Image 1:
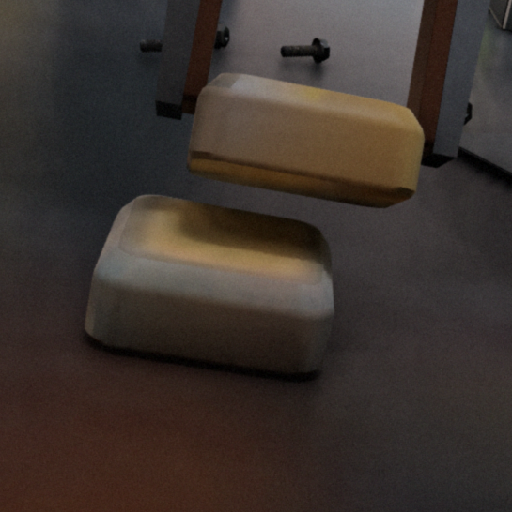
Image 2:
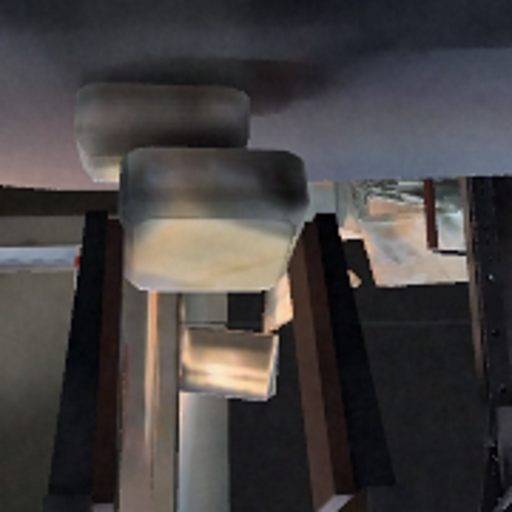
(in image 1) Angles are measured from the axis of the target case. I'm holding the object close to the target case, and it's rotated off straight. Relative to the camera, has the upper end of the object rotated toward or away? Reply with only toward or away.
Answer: away
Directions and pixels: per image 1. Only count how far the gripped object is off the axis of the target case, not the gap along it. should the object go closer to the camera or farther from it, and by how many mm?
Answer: closer to the camera, 9.5 mm
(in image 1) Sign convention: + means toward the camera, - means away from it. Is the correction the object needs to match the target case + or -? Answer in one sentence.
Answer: The correction is +.
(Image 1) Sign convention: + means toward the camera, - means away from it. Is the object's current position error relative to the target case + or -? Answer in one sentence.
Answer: The error is -.
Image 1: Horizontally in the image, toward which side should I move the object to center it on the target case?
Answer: The left.
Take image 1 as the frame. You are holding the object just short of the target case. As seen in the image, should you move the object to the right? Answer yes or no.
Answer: No
